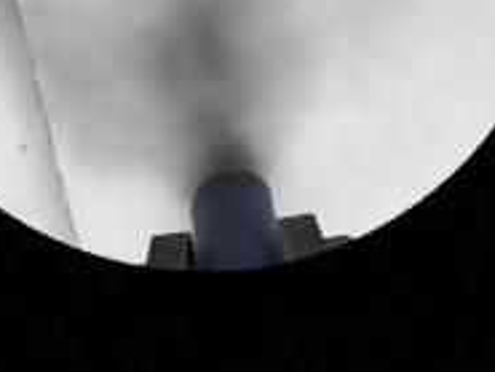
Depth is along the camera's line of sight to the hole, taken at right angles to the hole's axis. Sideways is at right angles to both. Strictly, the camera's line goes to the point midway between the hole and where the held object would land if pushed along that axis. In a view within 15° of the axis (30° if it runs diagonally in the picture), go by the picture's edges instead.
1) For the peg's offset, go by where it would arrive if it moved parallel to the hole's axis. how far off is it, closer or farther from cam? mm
closer, 2 mm

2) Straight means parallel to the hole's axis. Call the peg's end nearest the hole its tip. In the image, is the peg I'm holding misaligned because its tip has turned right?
Yes

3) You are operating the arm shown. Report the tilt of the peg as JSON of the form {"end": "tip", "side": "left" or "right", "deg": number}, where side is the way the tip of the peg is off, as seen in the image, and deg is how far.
{"end": "tip", "side": "right", "deg": 8}

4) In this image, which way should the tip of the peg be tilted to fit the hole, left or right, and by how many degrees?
Left, 8 degrees

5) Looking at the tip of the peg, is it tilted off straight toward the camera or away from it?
Away

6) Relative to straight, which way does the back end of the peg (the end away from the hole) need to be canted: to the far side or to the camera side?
Far side
